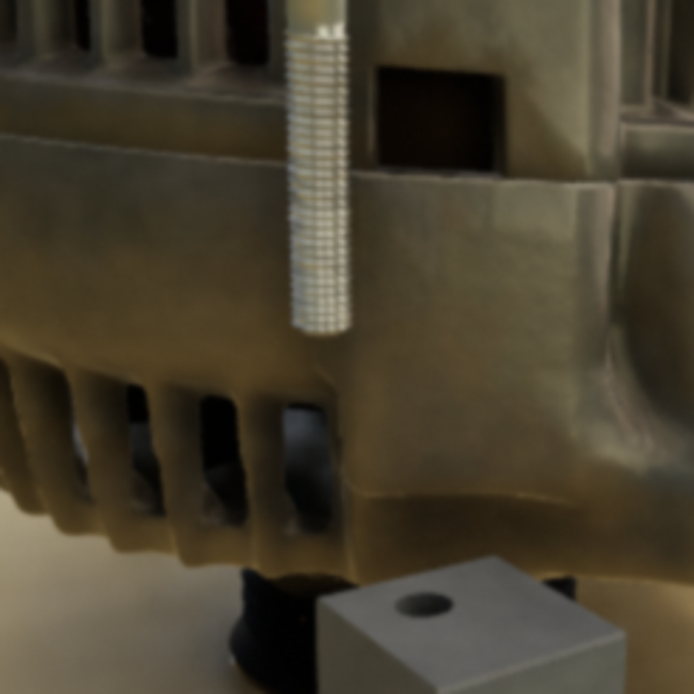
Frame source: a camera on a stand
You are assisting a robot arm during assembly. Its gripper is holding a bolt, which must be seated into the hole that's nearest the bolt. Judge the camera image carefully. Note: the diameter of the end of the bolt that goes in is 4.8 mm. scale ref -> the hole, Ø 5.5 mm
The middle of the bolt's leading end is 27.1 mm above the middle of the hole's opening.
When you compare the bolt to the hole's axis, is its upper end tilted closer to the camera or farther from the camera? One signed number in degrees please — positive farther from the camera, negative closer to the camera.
-7

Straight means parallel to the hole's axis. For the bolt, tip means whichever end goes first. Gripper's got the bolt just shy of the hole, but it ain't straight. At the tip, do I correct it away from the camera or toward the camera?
Toward

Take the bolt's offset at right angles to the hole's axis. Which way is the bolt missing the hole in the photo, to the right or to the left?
It's missing it to the left.

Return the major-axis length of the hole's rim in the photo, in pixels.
60

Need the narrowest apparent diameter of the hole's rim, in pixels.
24

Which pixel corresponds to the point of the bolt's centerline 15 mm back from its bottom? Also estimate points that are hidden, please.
(319, 152)

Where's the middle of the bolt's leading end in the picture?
(322, 330)

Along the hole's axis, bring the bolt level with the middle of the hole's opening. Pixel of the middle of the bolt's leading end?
(328, 622)

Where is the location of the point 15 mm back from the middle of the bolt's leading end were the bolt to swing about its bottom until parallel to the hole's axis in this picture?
(318, 149)

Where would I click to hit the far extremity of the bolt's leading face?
(323, 321)

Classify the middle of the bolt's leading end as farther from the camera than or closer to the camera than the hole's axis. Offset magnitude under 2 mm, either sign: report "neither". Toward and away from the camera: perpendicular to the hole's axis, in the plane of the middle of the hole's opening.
closer

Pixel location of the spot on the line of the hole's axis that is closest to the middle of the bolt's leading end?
(424, 324)

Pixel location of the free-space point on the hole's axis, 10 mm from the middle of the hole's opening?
(424, 505)

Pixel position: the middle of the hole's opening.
(423, 604)

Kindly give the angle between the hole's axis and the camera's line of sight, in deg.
66

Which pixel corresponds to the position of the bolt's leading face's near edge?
(321, 339)
